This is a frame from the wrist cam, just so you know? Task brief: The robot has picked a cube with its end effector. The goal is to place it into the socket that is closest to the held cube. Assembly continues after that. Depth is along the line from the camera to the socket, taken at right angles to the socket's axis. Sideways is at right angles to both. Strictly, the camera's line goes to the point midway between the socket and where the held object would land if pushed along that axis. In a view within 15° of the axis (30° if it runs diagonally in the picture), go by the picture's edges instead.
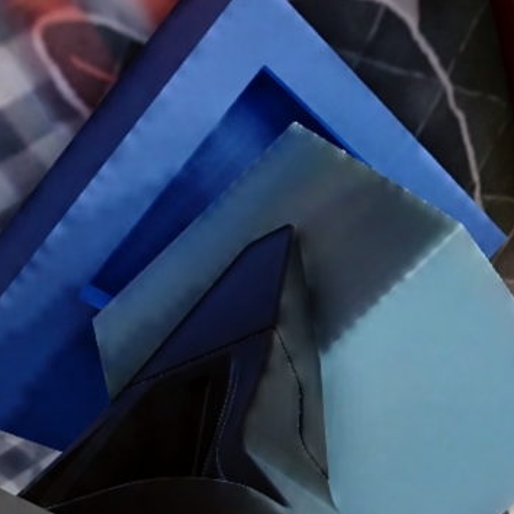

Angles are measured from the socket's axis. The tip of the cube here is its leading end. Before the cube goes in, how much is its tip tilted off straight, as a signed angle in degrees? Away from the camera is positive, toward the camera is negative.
+4°
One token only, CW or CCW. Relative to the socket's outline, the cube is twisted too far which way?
CW
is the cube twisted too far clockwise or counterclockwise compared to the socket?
clockwise
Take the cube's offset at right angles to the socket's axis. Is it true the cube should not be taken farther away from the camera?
Yes
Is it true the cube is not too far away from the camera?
No
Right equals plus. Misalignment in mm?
-4.8 mm
